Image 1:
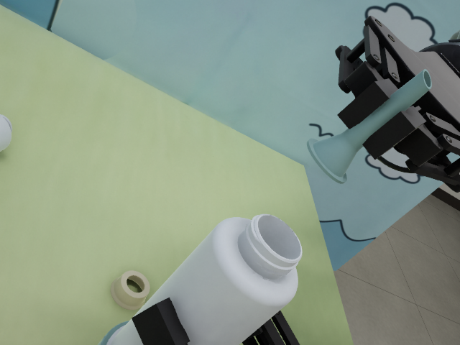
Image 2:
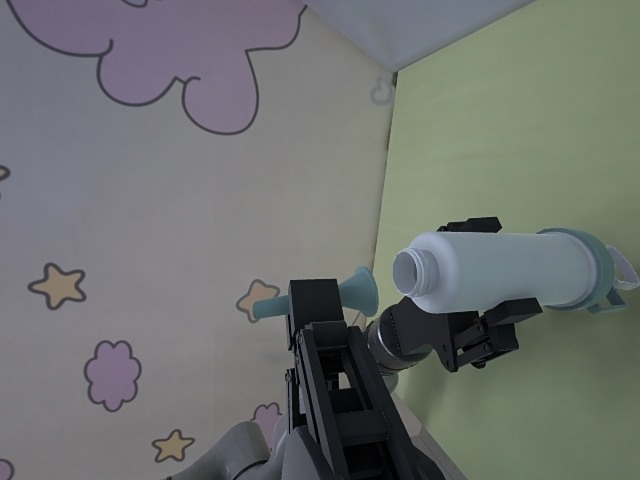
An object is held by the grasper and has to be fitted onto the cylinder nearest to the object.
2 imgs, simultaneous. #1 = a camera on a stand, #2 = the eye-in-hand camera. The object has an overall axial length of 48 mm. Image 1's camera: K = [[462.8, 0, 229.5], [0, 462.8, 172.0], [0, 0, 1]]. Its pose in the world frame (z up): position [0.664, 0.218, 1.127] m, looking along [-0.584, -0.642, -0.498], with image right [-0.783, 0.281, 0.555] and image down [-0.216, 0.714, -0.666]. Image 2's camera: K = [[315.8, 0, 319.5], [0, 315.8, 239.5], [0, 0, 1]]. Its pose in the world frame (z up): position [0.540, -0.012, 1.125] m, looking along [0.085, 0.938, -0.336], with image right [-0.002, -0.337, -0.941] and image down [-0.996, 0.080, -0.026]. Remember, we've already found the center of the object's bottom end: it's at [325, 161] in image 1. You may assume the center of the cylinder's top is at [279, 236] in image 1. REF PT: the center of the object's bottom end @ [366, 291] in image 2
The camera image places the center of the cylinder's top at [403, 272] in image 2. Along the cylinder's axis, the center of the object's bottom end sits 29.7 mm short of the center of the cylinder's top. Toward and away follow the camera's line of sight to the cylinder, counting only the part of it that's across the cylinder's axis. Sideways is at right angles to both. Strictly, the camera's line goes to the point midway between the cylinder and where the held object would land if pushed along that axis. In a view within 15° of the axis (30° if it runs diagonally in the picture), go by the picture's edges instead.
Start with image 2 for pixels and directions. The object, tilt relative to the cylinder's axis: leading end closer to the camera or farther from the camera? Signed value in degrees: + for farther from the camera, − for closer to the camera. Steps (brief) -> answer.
If it were straight, the object would be seen about 62° from end-on
It's seen about 65° from end-on
Its back end leans 65 - 62 = 3° farther from the camera, so its leading end points closer to the camera
So: -3
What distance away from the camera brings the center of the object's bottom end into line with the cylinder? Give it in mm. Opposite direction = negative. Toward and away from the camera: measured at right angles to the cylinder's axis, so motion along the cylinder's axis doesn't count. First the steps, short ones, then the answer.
Image 2: leading end at [366, 291], cylinder at [403, 272]
Image 1: leading end at [325, 161], cylinder at [279, 236]
Let g be the gap along the axis, d the offset away from image 2's camera, and s the offset downward in image 2
s ≈ 8.2 mm
In image 2 it looks 15.8 mm out along the axis: 0.82 g + 0.57 d - 0.02 s = 15.8
In image 1 it looks 33.2 mm out along the axis: 0.85 g - 0.29 d + 0.44 s = 33.2
Solving: g = 29.8 mm, d = -14.8 mm
So: 14.8
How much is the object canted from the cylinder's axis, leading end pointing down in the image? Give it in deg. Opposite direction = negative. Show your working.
Leading end at [366, 291]
30 mm back along its center line: [297, 302]
If it were straight, that would be at [298, 293]
The difference has a component of 9.7 px down in the image
At about 2.57 px/mm, that's 9.7 / 2.57 = 3.8 mm
Its back end leans asin(3.8 / 30) = 7° that way, so its leading end points up in the image
So: -7
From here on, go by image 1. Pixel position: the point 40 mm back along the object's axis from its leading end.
[411, 91]
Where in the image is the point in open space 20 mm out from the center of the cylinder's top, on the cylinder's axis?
[312, 204]
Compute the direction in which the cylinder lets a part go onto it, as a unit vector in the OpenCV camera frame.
[-0.56, 0.67, 0.50]
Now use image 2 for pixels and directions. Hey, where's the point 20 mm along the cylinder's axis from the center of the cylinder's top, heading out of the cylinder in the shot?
[368, 273]
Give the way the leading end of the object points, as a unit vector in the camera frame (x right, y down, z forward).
[0.95, -0.10, 0.31]
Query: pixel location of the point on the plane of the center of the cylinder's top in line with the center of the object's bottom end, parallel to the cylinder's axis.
[424, 289]
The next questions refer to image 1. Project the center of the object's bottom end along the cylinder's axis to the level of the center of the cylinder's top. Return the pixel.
[279, 209]
